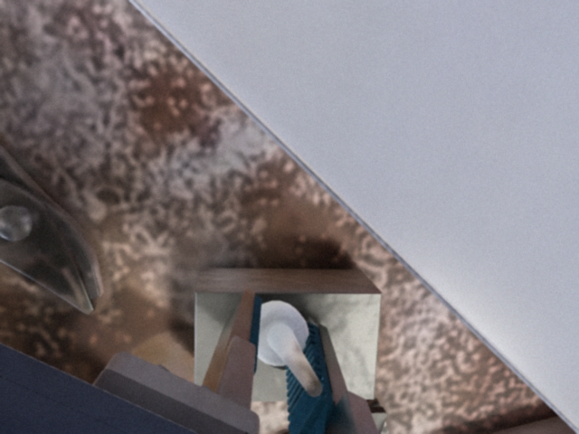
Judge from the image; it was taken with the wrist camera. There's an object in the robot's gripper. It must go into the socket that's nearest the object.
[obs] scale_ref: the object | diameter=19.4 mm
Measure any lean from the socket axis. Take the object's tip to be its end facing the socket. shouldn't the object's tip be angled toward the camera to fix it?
yes
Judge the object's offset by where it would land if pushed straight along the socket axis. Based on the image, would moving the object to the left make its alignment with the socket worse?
Yes
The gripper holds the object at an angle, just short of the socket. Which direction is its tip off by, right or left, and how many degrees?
Left, 4.7 degrees
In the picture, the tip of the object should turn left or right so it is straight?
right
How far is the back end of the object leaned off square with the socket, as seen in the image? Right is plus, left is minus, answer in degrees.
4.7°
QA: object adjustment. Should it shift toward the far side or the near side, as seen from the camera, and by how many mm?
Far side, 6.4 mm
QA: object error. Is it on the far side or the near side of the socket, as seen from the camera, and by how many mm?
Near side, 6.4 mm
